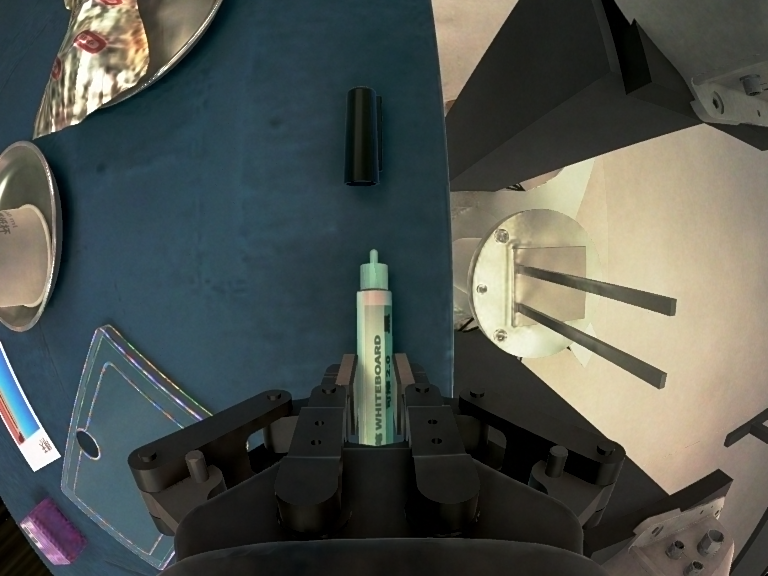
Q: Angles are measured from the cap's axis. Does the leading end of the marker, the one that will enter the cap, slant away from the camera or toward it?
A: away

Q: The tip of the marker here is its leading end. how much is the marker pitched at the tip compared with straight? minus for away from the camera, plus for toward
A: -15°

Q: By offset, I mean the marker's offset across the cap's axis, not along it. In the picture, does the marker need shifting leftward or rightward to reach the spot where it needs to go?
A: It needs shifting leftward.

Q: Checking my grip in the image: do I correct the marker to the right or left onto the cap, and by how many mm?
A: Left, 5 mm
